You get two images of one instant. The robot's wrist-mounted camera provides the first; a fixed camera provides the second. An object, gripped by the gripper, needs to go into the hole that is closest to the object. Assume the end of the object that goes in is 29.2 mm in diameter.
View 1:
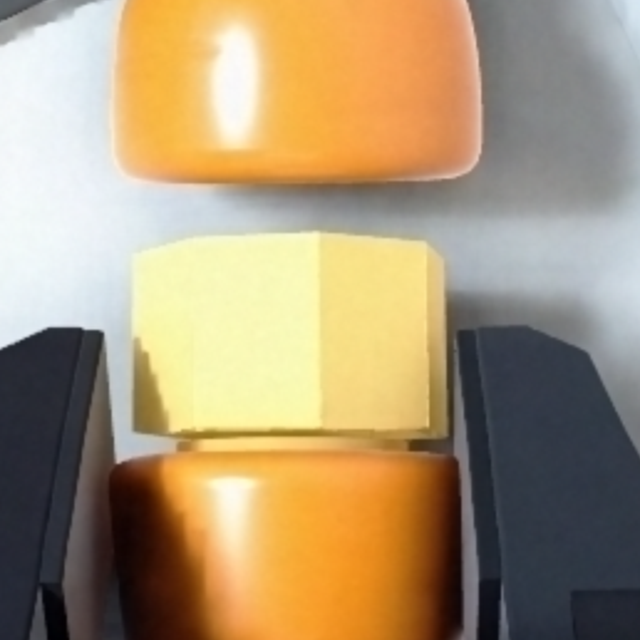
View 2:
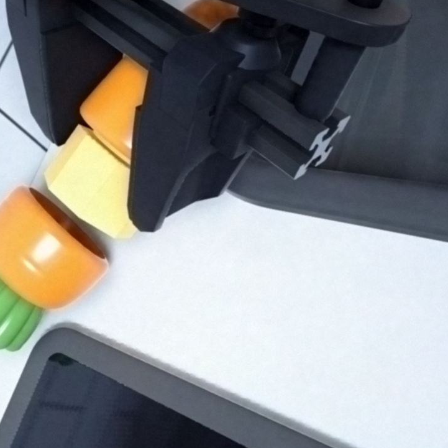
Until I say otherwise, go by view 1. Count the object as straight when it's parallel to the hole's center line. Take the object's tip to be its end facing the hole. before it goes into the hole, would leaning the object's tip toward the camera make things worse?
no
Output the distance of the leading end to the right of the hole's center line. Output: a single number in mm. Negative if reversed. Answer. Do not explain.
-0.7
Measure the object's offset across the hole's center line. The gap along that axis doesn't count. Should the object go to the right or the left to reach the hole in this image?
The right
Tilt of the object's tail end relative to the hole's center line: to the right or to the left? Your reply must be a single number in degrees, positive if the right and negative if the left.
0
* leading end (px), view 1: (290, 256)
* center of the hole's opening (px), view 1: (296, 178)
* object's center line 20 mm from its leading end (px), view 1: (291, 457)
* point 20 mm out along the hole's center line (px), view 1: (299, 377)
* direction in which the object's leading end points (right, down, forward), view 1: [0.00, -0.99, 0.14]
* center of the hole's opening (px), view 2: (67, 223)
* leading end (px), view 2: (87, 206)
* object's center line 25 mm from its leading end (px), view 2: (139, 137)
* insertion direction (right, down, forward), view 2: [-0.69, 0.72, 0.06]
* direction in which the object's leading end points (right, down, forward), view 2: [-0.60, 0.76, 0.24]
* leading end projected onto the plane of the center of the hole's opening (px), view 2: (69, 225)
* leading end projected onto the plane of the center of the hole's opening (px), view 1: (289, 178)
